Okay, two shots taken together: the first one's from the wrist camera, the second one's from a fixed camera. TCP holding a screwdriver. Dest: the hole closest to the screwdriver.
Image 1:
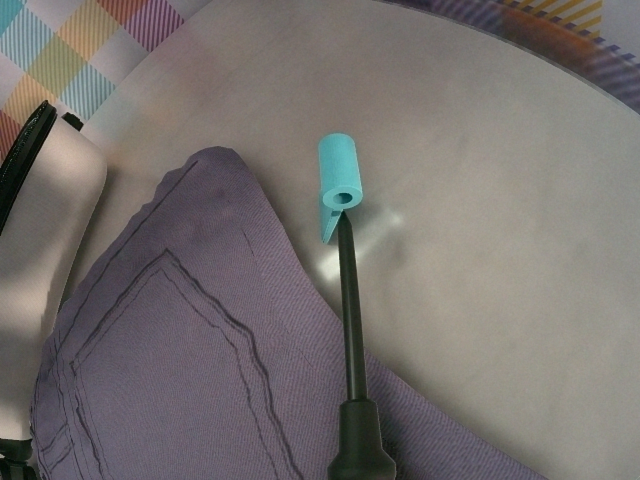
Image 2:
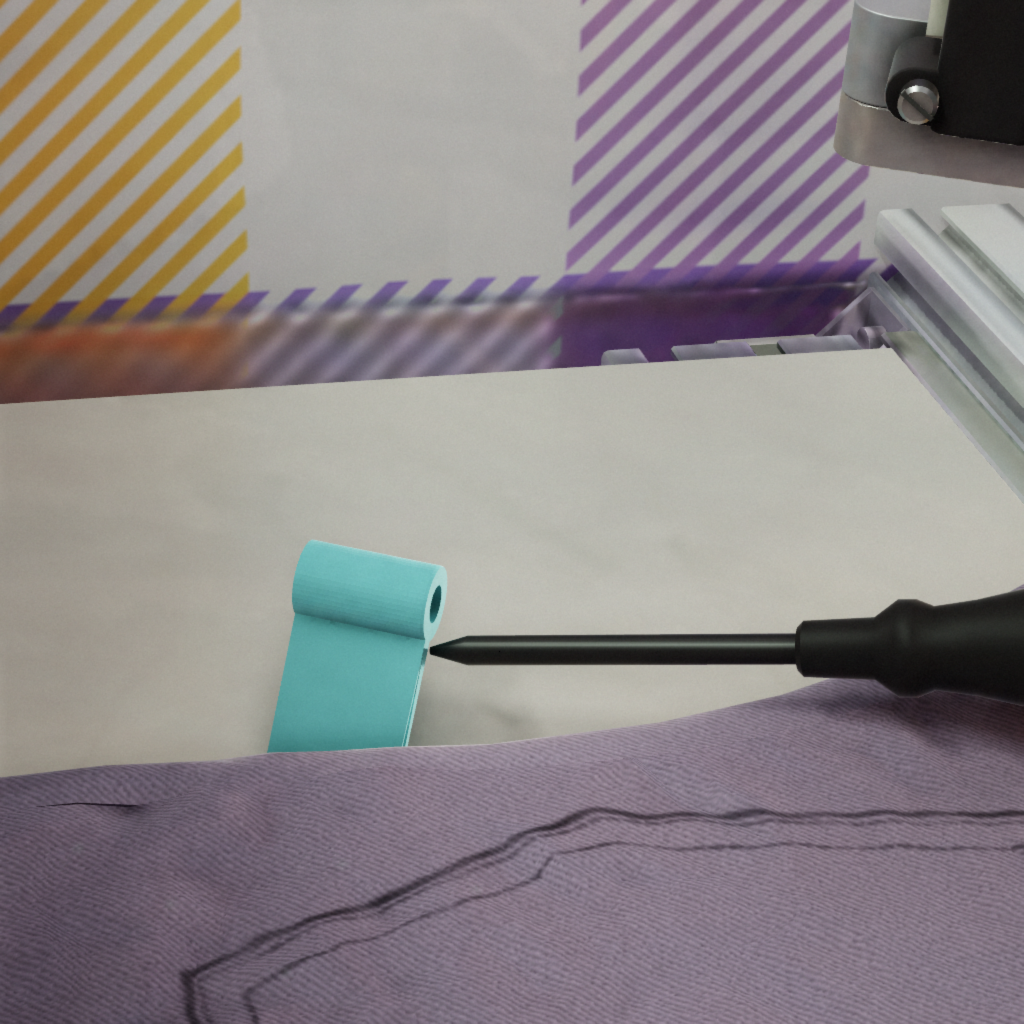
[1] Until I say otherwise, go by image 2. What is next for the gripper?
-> Swing the screwdriver's rear end 12° toward the bottom of the picture and 4° further from the camera, pivoting on its leading end. Move the screwdriver 8 mm toward the top of the picture and 2 mm nearer to the camera. Then slide it straight in.
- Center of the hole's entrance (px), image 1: (342, 198)
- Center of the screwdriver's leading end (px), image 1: (343, 212)
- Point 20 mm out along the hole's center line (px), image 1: (348, 252)
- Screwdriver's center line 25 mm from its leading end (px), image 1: (348, 270)
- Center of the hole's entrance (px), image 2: (435, 604)
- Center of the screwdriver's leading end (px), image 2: (430, 650)
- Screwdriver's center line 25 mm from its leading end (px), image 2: (567, 650)
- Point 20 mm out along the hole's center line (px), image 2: (544, 626)
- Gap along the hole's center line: 0 mm
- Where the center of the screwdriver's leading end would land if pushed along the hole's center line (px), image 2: (428, 650)
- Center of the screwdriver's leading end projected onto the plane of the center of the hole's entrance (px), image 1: (343, 211)
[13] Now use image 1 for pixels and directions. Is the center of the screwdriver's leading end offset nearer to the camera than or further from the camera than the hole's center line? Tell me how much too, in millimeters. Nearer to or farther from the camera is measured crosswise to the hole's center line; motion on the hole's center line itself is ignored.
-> Further, 9 mm
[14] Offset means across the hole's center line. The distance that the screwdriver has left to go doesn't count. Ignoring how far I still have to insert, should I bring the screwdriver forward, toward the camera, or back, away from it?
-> I should bring it forward.
